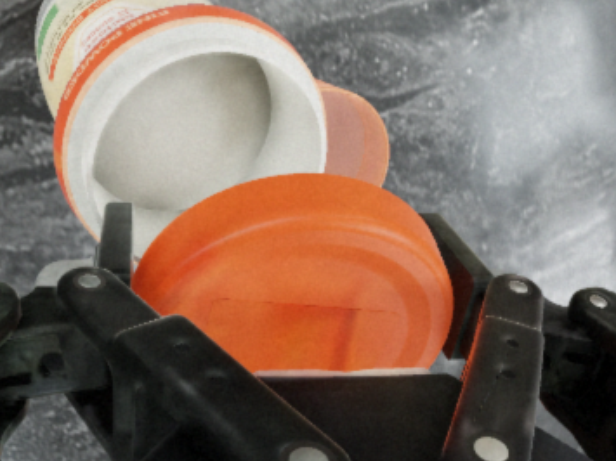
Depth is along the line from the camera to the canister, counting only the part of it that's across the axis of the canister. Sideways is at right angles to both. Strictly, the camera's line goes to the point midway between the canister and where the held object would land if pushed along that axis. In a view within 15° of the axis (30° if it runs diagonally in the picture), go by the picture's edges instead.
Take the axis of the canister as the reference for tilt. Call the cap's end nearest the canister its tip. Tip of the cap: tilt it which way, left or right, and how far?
15.9° to the left

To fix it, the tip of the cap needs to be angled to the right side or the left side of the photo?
It needs to be angled to the left side.

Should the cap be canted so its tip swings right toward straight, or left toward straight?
Left

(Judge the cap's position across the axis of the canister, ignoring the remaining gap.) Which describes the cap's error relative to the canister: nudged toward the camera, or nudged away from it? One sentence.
It's nudged away from the camera.

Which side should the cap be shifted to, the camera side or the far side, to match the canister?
The camera side, 23.1 mm.

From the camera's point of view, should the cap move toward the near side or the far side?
Toward the near side.
